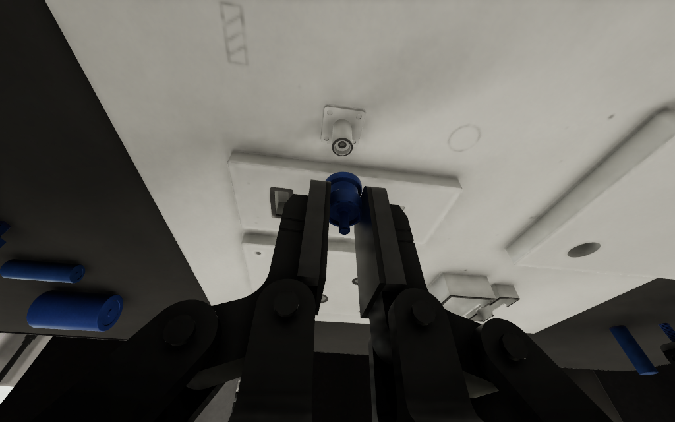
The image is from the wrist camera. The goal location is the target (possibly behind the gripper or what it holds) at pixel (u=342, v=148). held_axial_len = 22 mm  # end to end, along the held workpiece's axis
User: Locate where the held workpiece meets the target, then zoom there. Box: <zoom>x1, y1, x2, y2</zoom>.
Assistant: <zoom>290, 120, 420, 250</zoom>
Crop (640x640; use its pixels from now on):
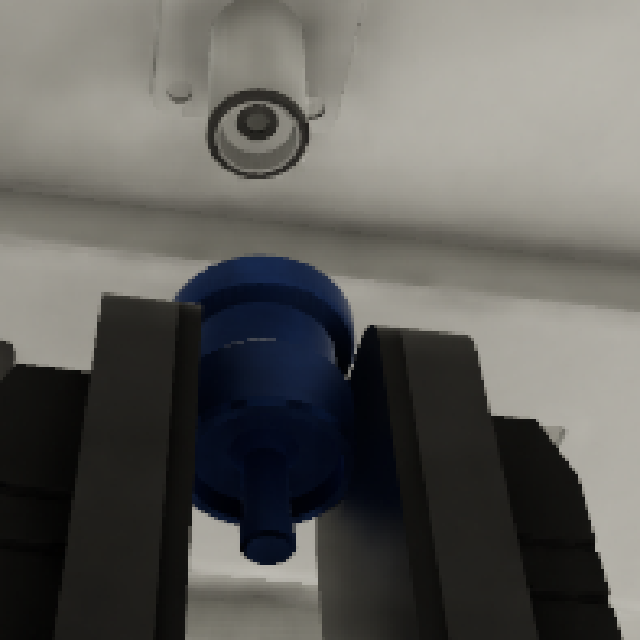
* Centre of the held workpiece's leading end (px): [260, 325]
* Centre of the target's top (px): [257, 138]
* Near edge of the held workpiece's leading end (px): [259, 250]
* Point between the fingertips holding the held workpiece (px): [264, 477]
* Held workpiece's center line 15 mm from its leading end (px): [262, 467]
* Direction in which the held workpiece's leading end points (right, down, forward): [0.00, -0.72, 0.69]
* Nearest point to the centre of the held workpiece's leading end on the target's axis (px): [259, 251]
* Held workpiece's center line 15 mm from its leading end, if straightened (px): [261, 470]
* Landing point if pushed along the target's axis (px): [258, 211]
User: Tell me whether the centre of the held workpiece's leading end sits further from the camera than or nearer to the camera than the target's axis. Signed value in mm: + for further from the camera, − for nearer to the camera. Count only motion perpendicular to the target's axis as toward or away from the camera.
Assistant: 7.2
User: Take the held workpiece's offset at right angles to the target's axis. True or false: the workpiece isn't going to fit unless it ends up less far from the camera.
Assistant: True
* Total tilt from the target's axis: 1°
